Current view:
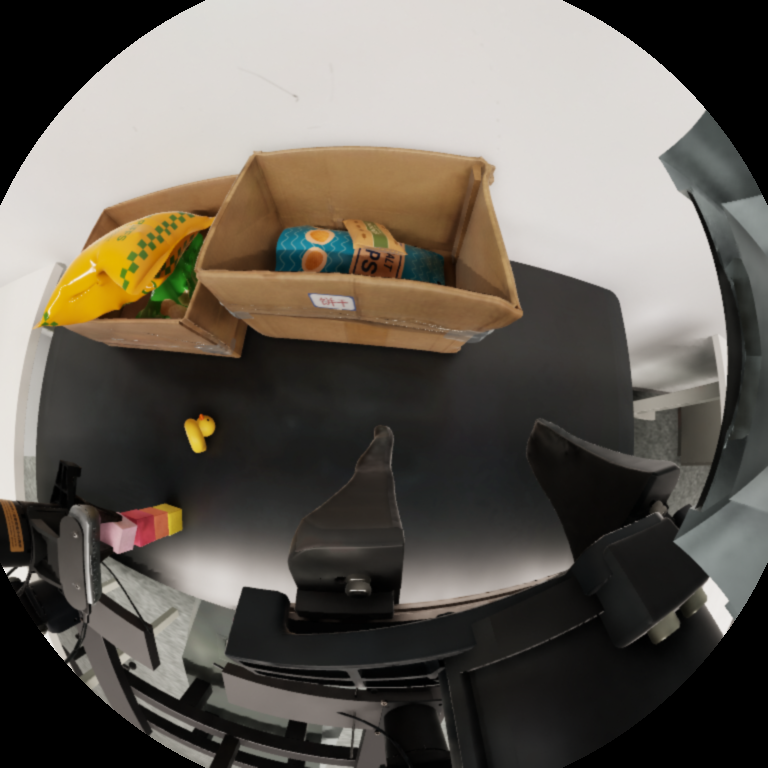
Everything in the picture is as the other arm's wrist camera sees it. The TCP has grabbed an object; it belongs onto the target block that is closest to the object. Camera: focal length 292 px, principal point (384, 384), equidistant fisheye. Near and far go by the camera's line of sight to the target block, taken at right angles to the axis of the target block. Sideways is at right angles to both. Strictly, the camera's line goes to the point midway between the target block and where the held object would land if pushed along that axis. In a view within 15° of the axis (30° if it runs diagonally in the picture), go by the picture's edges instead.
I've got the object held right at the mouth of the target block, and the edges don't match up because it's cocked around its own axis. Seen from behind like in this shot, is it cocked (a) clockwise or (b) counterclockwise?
a

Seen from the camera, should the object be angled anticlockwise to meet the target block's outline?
Yes

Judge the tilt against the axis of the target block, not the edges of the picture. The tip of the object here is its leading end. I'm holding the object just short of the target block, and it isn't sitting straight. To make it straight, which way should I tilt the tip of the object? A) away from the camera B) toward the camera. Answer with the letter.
B

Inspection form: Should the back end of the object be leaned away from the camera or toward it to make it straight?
The back end should be leaned 11° away from the camera.

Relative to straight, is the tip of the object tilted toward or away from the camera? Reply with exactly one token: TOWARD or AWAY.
AWAY

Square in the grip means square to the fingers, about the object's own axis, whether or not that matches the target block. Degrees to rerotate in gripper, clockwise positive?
-10°
